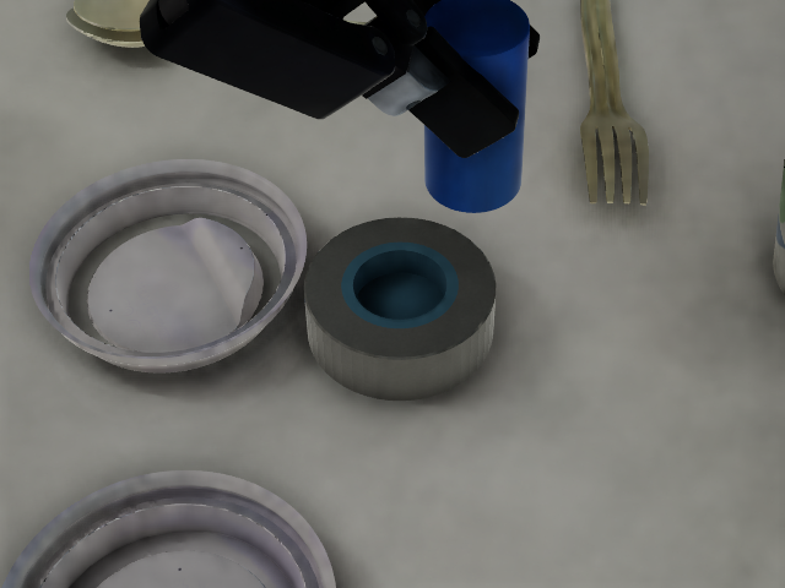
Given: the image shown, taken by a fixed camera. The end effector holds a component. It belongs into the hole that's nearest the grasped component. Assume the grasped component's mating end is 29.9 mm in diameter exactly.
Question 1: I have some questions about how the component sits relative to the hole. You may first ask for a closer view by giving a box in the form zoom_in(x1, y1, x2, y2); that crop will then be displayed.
zoom_in(200, 0, 620, 420)
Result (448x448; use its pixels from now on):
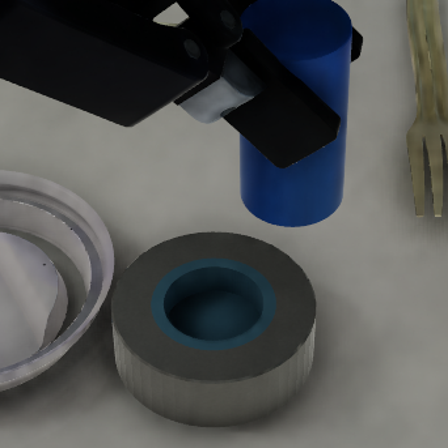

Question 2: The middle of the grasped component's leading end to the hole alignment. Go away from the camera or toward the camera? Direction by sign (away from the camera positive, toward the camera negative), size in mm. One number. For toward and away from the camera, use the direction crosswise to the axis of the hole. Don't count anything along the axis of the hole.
-8

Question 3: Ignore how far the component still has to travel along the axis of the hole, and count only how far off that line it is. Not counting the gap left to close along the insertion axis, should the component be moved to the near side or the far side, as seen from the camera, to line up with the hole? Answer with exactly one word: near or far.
near

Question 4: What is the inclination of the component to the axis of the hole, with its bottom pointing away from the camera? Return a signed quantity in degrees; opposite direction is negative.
-1

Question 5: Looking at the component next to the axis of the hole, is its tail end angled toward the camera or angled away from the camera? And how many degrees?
Away, 1°
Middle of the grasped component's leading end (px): [291, 192]
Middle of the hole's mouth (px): [213, 302]
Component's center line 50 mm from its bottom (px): [295, 53]
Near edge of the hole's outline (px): [212, 340]
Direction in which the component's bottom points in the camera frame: [0.02, 0.67, 0.74]
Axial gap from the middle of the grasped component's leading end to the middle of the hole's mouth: 39 mm
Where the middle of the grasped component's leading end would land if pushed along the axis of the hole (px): [287, 284]
